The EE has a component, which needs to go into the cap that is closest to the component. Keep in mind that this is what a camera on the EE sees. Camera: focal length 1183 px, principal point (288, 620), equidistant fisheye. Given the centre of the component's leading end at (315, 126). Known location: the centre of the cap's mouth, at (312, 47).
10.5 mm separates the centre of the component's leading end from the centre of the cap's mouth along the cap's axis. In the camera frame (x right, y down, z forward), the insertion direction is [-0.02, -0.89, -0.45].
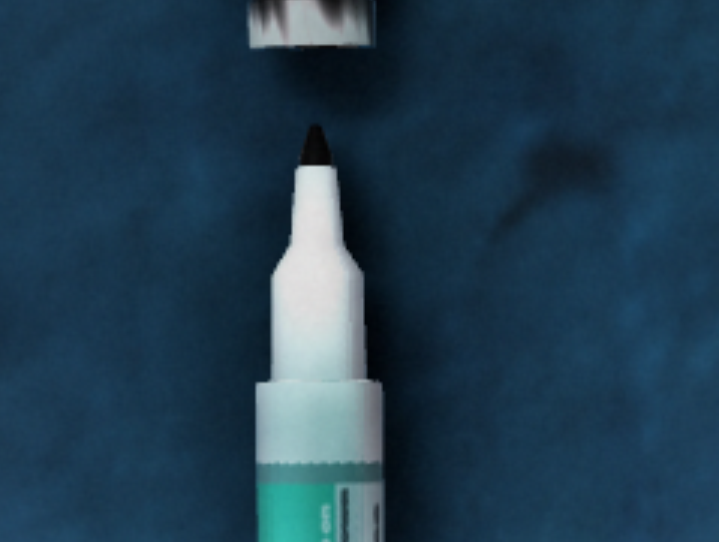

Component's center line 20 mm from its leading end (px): (317, 275)
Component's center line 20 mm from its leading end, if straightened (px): (318, 274)
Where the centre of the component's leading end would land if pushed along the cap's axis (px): (313, 47)

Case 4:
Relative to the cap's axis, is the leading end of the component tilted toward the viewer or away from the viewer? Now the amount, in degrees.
18° away

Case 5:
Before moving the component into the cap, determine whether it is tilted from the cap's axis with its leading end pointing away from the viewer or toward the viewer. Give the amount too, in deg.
18° away
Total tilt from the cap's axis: 18°
